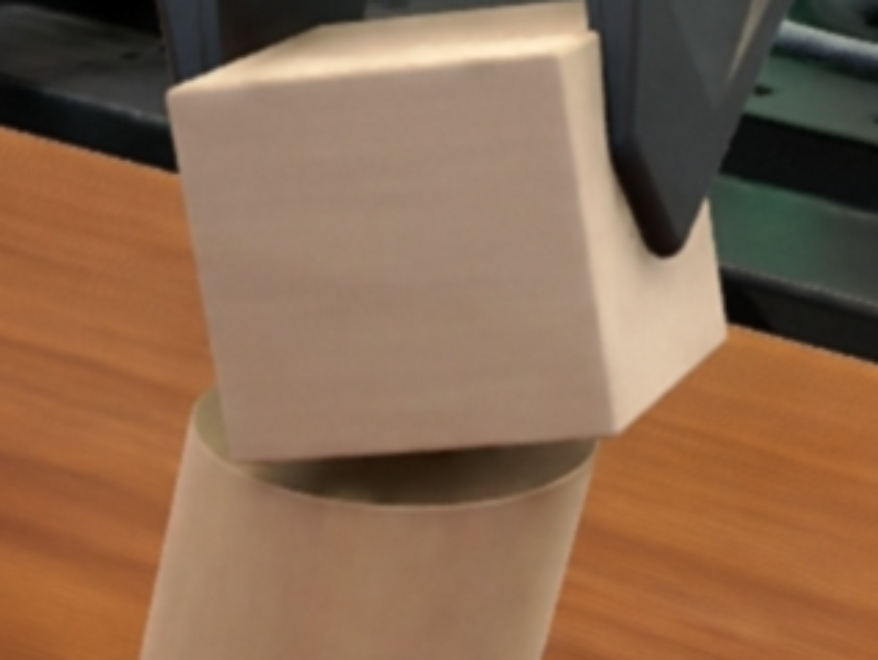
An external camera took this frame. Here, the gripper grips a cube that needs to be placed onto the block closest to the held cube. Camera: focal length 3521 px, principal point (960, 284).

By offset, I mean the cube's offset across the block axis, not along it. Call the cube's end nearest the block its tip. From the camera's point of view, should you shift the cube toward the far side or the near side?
The far side
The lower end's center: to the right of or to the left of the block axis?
Right
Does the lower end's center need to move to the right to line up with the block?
No
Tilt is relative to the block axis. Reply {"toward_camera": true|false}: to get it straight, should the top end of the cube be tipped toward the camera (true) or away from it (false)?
{"toward_camera": true}
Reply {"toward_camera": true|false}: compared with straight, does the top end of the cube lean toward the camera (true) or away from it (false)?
{"toward_camera": false}
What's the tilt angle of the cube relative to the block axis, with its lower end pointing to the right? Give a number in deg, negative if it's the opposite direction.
12
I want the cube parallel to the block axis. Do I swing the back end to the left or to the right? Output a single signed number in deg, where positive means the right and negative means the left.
12
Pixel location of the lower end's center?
(489, 402)
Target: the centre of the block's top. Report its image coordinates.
(397, 419)
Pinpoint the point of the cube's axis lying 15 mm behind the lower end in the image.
(457, 209)
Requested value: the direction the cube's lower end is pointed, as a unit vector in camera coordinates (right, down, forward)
[0.13, 0.97, 0.21]
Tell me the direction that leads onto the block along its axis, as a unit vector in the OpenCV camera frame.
[-0.10, 0.93, 0.36]
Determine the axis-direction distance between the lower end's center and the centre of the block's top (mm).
5
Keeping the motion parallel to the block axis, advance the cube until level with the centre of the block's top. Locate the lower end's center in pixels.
(485, 463)
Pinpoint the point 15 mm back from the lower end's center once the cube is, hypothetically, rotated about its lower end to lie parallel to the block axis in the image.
(500, 217)
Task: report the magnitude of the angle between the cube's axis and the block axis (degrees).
16
